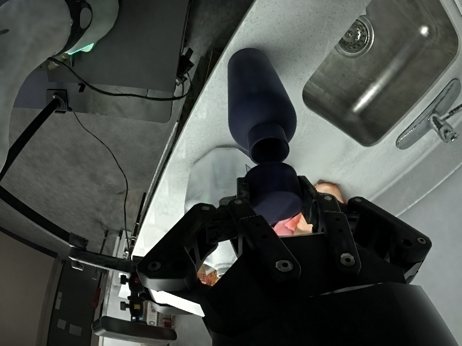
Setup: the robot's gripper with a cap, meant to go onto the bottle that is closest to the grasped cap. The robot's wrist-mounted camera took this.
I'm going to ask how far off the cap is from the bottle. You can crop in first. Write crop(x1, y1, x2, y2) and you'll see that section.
crop(200, 90, 320, 210)
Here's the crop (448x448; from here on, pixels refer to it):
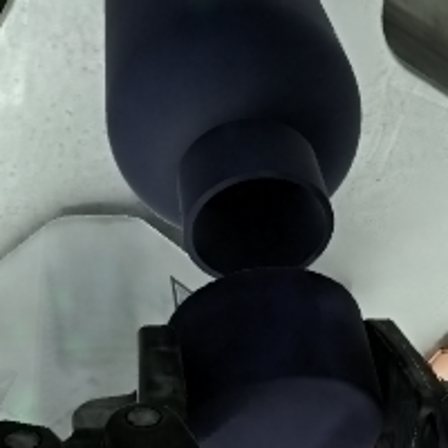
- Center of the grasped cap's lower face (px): (263, 333)
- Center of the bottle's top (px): (259, 231)
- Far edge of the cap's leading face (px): (274, 390)
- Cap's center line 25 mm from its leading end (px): (278, 432)
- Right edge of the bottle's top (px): (334, 216)
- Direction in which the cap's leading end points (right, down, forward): [-0.01, -0.75, 0.66]
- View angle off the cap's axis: 51 degrees
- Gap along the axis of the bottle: 31.3 mm
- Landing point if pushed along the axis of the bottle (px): (244, 234)

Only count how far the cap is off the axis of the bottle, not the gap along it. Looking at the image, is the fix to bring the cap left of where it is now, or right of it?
The fix is to bring it right.

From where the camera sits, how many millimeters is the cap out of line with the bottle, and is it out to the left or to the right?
3.6 mm, to the left

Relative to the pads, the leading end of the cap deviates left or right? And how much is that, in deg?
0 degrees
